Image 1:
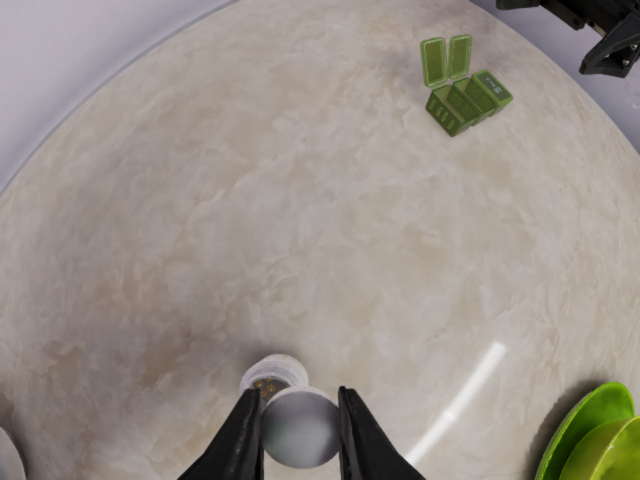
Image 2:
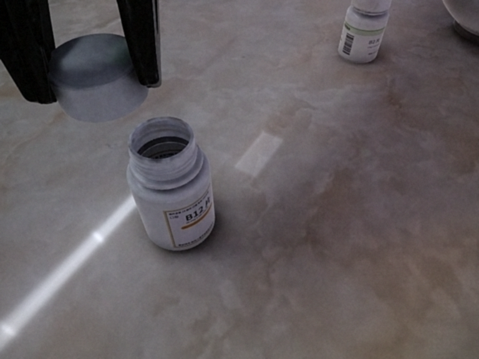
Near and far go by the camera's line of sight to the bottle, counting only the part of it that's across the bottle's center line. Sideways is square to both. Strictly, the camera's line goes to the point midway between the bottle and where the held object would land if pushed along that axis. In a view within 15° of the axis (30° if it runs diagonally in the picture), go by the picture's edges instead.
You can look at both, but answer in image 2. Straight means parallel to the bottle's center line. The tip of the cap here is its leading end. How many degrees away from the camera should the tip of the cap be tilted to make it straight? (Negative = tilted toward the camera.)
-3°
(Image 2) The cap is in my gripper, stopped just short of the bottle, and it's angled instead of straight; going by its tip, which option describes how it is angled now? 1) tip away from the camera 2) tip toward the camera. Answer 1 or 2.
1
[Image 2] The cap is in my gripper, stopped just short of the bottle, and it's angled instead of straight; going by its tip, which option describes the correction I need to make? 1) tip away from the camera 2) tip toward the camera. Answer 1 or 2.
2
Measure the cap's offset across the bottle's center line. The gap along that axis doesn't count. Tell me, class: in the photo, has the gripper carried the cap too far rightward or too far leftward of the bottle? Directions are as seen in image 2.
It has carried it too far leftward.
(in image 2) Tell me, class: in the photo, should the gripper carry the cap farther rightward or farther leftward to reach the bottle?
It should carry it farther rightward.
